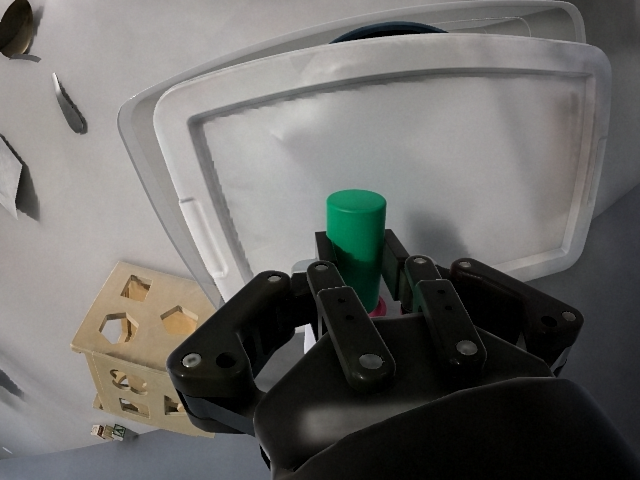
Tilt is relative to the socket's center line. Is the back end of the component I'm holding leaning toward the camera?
No.
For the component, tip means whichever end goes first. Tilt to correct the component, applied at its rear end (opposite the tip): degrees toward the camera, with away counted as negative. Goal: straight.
3°
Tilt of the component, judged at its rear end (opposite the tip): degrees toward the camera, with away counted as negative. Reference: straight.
-3°
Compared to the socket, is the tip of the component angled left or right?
Right.
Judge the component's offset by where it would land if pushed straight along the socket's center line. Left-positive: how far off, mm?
2.2 mm
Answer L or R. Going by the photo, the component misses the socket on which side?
L
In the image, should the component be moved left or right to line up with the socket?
Right
